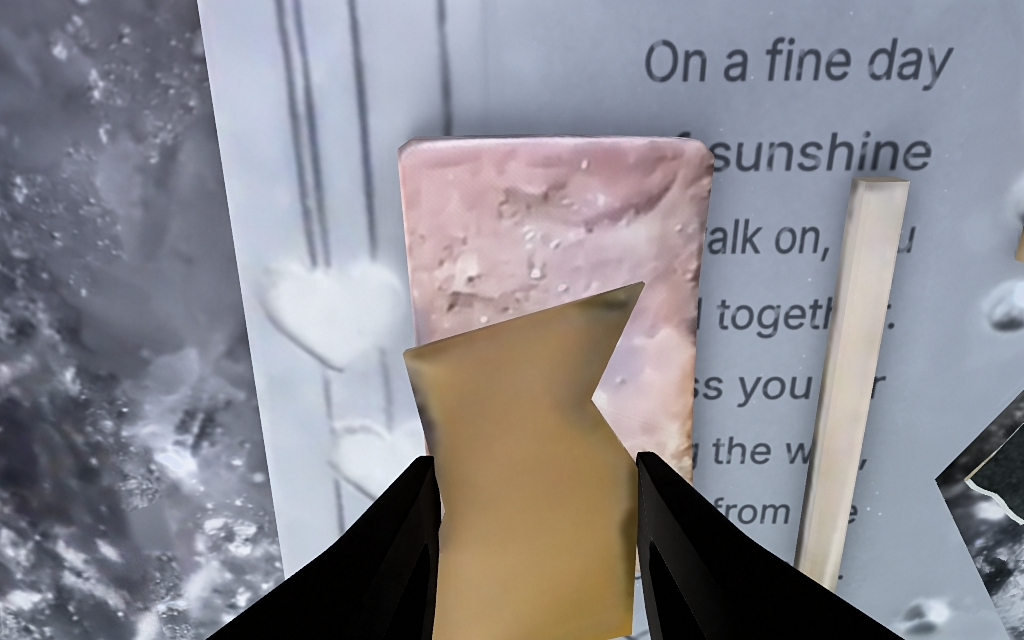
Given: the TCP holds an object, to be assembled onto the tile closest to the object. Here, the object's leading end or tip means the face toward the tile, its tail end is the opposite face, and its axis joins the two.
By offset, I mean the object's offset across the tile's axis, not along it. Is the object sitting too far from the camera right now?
No
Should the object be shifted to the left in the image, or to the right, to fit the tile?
It should be shifted to the right.
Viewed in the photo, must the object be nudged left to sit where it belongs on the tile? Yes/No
No
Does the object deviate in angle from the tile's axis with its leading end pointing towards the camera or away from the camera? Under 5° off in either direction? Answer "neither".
away
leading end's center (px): [516, 480]
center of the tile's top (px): [561, 384]
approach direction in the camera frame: [0.01, -0.34, 0.94]
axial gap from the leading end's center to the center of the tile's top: 39 mm
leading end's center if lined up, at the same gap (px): [575, 481]
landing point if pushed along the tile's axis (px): [517, 383]
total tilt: 9°
